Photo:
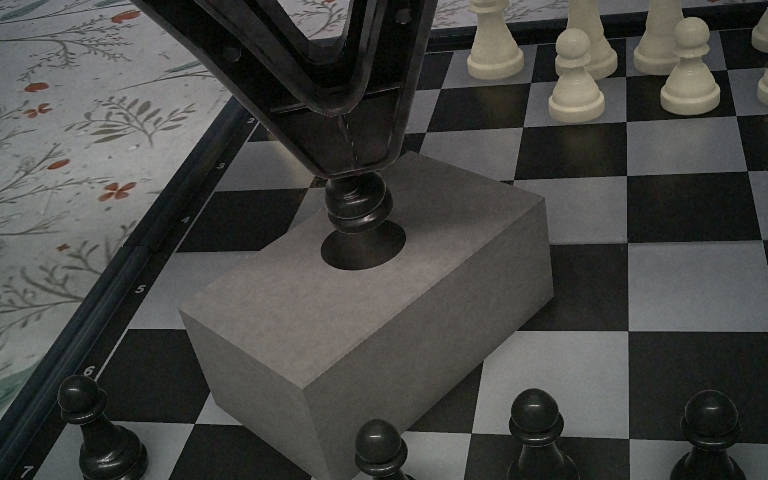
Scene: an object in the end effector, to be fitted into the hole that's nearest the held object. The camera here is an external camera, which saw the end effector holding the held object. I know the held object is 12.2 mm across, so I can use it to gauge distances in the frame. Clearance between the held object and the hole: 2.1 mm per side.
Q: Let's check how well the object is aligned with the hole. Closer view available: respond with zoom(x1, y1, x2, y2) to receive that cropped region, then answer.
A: zoom(270, 160, 470, 360)
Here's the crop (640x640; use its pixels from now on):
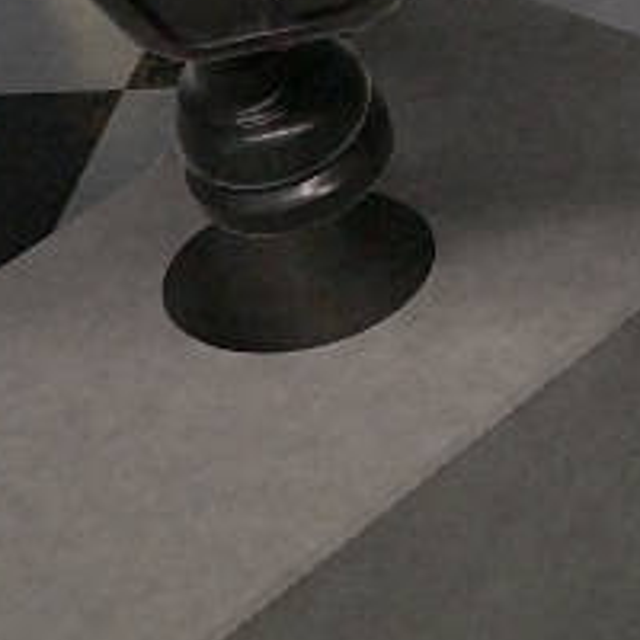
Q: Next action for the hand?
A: Tilt the object's tail end 8° right and 5° away from the camera, pivoting on its lower end. Then guide it straight in.
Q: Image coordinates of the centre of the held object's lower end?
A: (296, 166)
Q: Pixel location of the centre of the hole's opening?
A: (297, 267)
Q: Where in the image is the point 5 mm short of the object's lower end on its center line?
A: (268, 101)
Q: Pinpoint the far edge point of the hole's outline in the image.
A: (281, 193)
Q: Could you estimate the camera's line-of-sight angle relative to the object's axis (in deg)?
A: 53°
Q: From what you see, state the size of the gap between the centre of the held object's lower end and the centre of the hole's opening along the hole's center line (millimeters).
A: 8 mm
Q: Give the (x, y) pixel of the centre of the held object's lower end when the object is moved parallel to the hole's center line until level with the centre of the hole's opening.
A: (321, 274)
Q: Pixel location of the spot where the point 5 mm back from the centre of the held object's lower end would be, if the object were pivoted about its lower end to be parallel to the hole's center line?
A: (279, 93)
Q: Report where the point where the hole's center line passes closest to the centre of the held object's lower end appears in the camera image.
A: (272, 160)
